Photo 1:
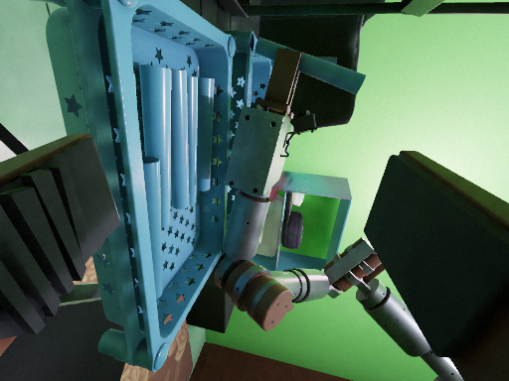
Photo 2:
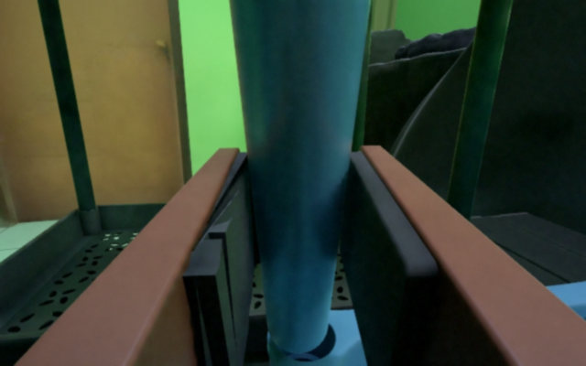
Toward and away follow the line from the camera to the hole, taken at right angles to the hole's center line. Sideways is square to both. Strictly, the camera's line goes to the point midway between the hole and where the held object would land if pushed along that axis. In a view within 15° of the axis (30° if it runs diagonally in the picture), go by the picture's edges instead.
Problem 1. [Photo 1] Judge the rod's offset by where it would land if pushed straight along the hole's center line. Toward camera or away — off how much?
3.5 mm toward the camera.
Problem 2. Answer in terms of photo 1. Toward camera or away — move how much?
3.5 mm away from the camera.
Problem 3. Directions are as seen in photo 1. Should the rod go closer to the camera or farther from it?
Farther
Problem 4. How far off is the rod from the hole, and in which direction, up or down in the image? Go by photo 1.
2.8 mm down
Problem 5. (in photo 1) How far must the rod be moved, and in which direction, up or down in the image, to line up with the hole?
2.8 mm up
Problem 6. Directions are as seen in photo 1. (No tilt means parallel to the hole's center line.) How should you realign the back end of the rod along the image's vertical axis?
Tilt it up
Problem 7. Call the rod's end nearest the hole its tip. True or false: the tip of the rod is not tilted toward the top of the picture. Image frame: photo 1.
False
